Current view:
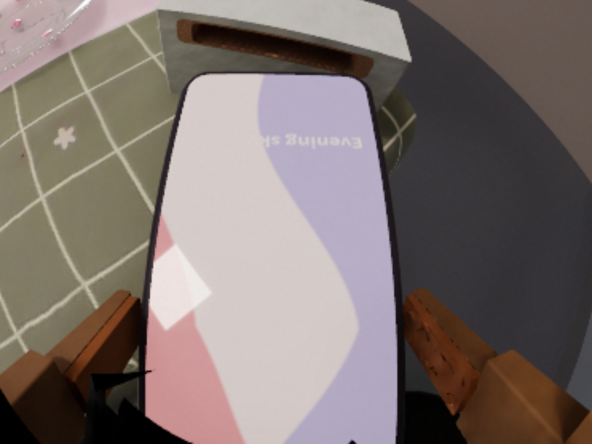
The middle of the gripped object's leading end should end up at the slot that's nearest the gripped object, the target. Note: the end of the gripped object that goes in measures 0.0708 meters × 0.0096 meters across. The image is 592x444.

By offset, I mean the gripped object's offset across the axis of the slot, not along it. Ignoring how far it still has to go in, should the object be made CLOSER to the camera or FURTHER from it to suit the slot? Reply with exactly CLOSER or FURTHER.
CLOSER
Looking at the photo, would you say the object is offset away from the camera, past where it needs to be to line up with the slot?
Yes
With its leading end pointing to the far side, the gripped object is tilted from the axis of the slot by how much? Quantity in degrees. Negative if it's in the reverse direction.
-0.5
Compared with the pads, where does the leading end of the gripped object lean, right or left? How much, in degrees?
1.5° right
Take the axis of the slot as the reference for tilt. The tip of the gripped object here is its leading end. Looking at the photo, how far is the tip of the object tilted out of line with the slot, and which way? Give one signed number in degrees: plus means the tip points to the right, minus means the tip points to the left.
-6.5°
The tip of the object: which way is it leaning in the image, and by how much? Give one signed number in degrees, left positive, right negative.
6.5°
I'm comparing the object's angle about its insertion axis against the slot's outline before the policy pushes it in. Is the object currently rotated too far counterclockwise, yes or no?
Yes.
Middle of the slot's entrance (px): [274, 46]
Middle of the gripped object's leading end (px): [277, 77]
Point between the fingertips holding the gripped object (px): [270, 323]
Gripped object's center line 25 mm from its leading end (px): [275, 131]
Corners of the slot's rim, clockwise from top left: [191, 22], [360, 56], [352, 74], [192, 42]
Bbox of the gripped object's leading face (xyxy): [199, 68, 354, 86]
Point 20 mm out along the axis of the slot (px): [266, 80]
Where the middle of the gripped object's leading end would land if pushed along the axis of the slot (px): [282, 51]
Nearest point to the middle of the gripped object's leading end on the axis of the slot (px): [268, 72]
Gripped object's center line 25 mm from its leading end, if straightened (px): [267, 129]
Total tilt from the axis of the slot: 6.5°
